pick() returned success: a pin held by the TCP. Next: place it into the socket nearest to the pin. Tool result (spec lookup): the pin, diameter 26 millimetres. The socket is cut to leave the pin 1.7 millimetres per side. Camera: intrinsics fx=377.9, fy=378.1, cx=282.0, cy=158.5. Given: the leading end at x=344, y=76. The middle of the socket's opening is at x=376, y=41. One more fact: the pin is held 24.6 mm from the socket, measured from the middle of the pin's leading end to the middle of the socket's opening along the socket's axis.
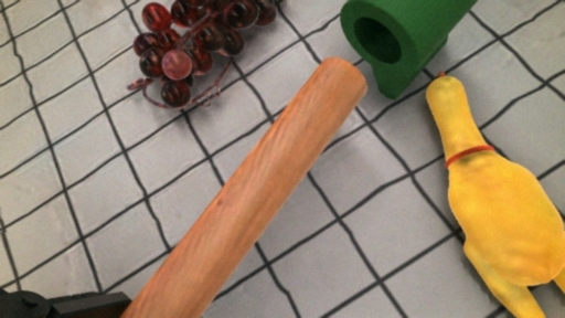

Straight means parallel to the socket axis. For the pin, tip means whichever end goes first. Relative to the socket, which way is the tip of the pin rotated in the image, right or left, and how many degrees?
Left, 4.6 degrees

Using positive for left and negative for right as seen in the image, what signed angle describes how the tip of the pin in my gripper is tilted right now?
4.6°

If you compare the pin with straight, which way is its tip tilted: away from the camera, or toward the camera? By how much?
Away from the camera, 8.0 degrees

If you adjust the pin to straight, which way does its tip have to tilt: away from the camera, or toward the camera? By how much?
Toward the camera, 8.0 degrees

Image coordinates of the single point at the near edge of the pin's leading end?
x=354, y=64

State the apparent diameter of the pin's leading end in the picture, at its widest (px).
53 px

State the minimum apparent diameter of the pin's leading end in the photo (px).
28 px

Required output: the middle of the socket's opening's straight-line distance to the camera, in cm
20.2 cm

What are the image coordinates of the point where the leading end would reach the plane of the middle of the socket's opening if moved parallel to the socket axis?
x=376, y=41
